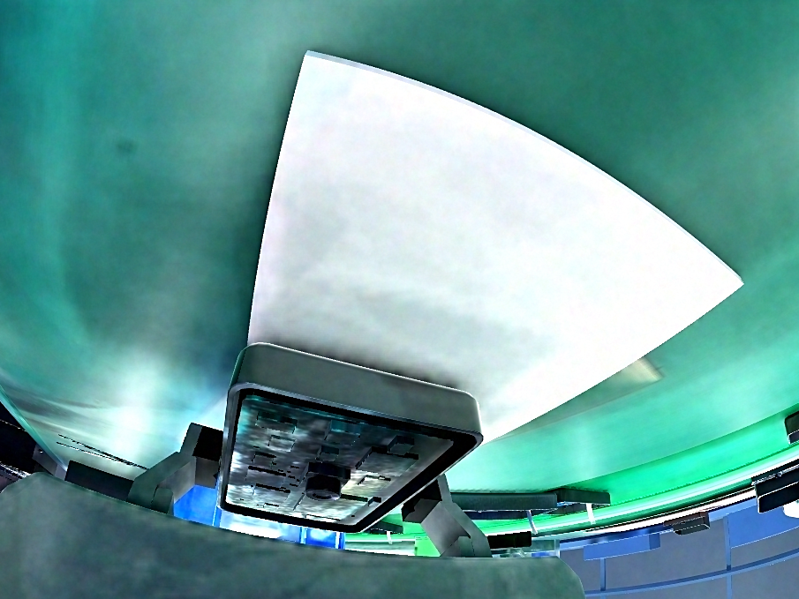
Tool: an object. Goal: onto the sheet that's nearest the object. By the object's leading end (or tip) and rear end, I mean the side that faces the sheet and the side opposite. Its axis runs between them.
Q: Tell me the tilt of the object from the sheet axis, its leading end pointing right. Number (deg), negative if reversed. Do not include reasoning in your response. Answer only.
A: -2

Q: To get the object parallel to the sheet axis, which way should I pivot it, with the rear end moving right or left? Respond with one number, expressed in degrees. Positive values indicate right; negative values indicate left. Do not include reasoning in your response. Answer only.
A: -2

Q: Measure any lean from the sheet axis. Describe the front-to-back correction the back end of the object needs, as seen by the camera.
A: Leaning away from the camera

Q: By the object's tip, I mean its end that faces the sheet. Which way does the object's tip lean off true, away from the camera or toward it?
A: Away

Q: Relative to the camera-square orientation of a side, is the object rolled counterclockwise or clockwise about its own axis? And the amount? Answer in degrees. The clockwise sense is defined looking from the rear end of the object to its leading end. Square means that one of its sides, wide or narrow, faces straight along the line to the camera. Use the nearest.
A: Clockwise, 12°

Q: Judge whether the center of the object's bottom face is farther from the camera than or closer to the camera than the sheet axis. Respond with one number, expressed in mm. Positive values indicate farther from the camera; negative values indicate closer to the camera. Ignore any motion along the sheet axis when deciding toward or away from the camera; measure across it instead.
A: 8.1

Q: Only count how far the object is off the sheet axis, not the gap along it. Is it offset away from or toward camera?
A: Away

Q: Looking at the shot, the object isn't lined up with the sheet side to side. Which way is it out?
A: Left

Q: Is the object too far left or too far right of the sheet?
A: left
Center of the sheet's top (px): [385, 416]
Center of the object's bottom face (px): [320, 451]
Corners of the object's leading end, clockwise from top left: [247, 334], [480, 391], [358, 506], [224, 480]
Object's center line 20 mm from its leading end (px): [316, 496]
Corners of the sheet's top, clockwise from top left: [304, 45], [744, 284], [399, 482], [232, 455]
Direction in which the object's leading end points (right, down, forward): [0.06, -0.73, 0.68]
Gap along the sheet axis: 14.6 mm
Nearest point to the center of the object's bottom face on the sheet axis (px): [384, 450]
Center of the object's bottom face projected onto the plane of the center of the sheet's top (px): [324, 418]
